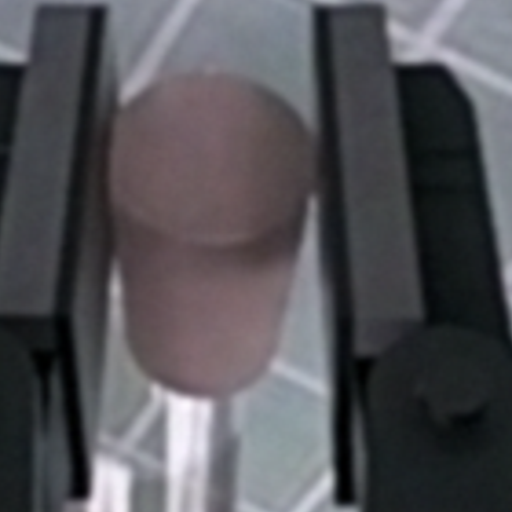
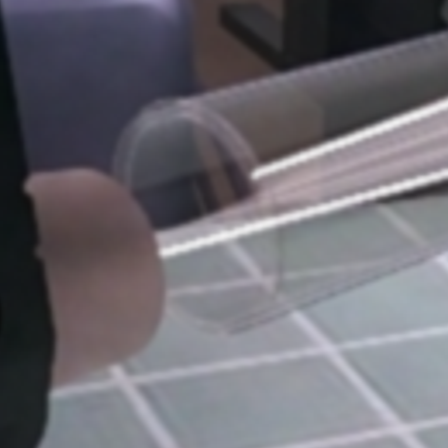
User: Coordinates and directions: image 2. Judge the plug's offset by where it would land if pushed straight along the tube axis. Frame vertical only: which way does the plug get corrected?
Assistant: Toward the top
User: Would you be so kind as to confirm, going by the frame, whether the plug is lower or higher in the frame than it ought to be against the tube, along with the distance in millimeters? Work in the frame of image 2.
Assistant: Lower, 1.0 mm
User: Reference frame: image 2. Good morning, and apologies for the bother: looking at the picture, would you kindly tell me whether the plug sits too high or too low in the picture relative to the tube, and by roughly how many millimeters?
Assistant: Too low, by 1.0 mm
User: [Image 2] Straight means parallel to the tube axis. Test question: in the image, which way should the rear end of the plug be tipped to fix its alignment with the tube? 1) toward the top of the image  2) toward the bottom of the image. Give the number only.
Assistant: 2
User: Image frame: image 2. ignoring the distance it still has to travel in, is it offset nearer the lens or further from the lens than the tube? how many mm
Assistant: further from the lens, 5.4 mm
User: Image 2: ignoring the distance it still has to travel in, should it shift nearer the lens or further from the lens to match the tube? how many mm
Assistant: nearer the lens, 5.4 mm
